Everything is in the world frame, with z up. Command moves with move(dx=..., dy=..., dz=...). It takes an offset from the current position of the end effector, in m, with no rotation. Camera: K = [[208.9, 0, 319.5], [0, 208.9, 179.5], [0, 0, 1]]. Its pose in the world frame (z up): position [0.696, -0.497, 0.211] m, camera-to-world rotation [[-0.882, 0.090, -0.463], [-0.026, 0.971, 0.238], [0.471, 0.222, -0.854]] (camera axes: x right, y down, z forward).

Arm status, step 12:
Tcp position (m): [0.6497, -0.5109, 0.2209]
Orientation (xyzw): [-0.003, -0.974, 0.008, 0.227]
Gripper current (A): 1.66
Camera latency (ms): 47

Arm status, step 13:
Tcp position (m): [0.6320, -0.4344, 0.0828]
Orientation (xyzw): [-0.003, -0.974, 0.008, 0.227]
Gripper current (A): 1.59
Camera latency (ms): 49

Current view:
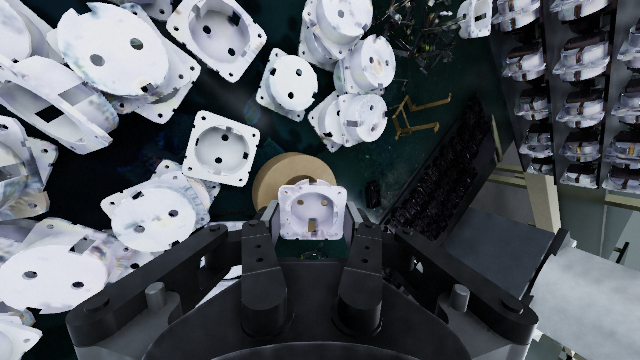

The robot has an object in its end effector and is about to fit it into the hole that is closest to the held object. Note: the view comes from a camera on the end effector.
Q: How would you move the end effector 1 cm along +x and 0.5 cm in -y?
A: move(dx=0.0100, dy=-0.0050, dz=0.0000)
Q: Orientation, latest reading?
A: [-0.003, -0.974, 0.008, 0.227]
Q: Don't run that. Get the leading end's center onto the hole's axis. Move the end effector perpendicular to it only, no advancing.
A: move(dx=-0.0004, dy=0.0040, dz=0.0000)
